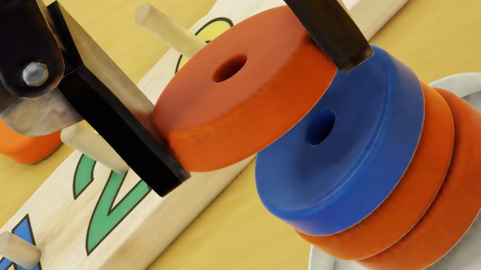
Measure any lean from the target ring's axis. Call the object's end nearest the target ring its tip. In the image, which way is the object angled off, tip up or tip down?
Tip down
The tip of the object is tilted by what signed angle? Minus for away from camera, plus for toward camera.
+8°
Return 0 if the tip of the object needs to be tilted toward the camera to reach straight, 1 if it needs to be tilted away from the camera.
1
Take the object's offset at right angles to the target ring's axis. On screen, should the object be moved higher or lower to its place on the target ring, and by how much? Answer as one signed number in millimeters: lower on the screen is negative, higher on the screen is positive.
+2.9 mm
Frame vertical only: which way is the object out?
Toward the bottom
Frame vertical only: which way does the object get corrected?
Toward the top
